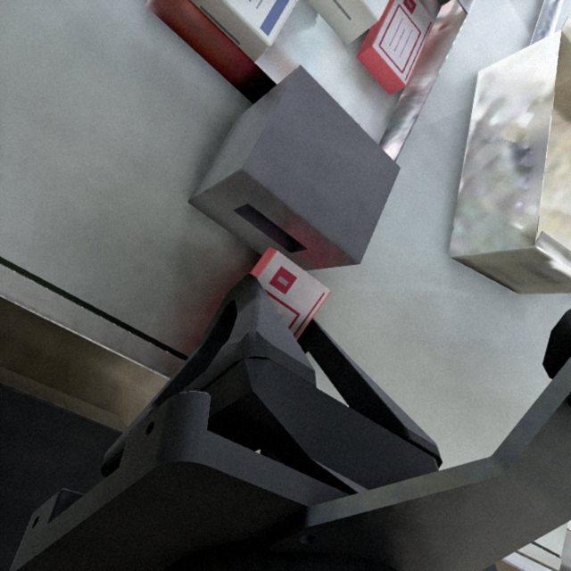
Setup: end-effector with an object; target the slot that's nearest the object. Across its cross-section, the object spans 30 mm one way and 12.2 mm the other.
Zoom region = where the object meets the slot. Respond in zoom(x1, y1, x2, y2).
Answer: zoom(220, 140, 420, 340)
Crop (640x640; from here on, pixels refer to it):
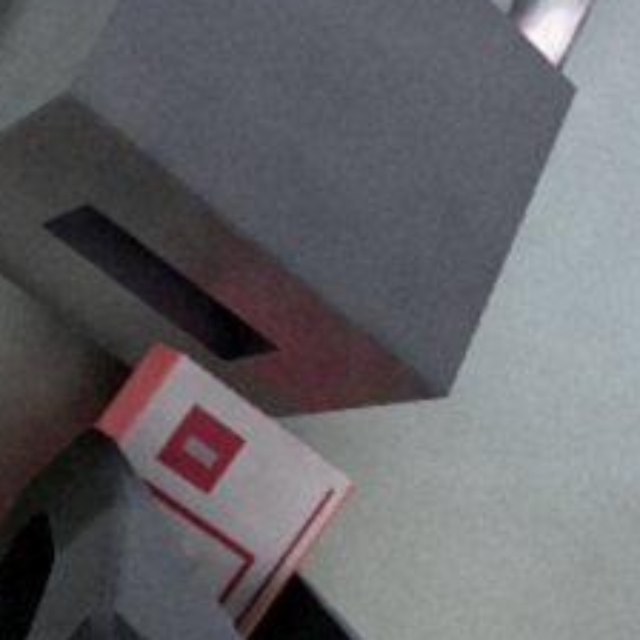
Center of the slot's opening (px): [161, 287]
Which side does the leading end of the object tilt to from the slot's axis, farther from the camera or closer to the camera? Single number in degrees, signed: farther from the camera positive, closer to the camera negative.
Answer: -18
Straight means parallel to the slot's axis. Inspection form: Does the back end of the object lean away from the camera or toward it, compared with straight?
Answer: The back end leans 18° away from the camera.
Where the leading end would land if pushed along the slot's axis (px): [272, 378]
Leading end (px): [256, 412]
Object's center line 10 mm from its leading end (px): [212, 474]
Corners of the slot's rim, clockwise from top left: [39, 224], [89, 202], [282, 350], [224, 361]
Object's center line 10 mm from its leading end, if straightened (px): [225, 478]
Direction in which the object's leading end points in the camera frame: [0.58, -0.81, 0.00]
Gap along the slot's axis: 5 mm
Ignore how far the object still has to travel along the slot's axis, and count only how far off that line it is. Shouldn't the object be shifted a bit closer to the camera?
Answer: Yes
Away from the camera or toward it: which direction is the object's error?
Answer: Away from the camera.
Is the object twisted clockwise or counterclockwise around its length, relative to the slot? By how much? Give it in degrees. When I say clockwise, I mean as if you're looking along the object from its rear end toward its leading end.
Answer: 7° counterclockwise
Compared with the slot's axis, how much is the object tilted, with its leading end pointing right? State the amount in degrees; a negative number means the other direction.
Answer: +10
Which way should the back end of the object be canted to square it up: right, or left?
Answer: It should be canted right.
